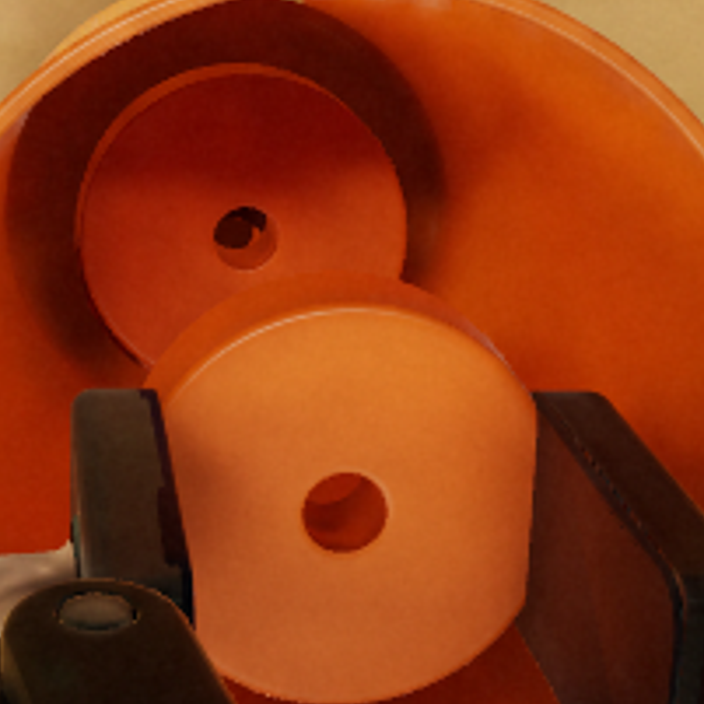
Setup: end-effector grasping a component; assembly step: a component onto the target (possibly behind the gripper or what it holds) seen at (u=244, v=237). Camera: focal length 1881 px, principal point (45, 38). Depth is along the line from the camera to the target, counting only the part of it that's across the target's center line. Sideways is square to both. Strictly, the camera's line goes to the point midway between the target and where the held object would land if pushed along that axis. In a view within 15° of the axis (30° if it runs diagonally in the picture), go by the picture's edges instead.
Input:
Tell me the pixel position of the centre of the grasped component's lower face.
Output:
(324, 462)
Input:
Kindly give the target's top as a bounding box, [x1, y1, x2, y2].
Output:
[79, 77, 409, 397]
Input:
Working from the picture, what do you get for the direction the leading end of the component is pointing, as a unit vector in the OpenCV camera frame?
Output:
[-0.03, -0.20, 0.98]
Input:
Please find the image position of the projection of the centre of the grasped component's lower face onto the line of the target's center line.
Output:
(303, 354)
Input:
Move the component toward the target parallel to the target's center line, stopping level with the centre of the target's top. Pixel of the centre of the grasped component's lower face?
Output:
(262, 324)
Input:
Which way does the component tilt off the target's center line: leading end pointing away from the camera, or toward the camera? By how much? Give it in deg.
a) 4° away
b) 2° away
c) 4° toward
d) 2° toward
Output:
c
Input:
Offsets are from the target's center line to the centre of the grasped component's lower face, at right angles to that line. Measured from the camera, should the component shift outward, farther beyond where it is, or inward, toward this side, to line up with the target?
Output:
Inward
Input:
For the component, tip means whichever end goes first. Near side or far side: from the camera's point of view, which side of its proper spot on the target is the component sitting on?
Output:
Far side
